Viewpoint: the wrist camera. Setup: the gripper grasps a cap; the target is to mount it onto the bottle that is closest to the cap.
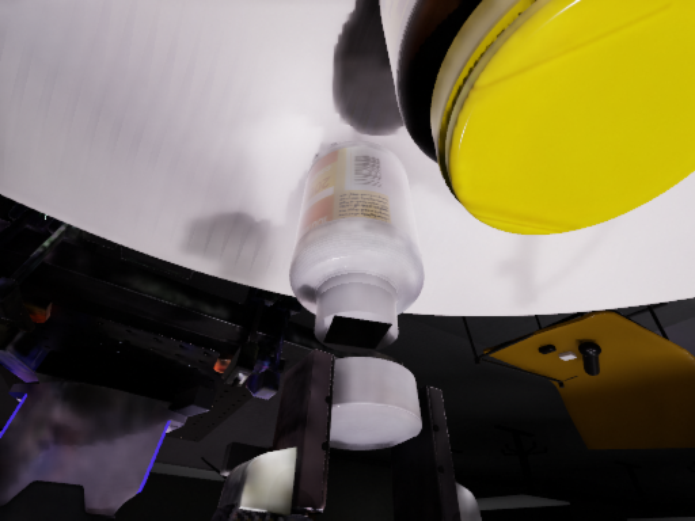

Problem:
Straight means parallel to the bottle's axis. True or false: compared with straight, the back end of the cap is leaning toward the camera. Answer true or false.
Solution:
true
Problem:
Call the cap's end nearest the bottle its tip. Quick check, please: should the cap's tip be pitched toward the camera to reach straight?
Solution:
Yes
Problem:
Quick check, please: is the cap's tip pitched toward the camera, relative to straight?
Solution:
No
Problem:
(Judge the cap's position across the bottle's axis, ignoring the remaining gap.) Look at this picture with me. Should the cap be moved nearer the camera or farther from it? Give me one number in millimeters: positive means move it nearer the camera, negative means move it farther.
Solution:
+7.0 mm
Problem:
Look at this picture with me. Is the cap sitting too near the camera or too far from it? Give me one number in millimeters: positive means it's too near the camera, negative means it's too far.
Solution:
-7.0 mm
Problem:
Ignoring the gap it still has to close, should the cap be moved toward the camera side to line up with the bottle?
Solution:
Yes
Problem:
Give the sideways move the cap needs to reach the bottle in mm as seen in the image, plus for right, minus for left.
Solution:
-1.1 mm
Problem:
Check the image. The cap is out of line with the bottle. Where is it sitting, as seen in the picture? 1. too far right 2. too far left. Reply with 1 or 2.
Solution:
1
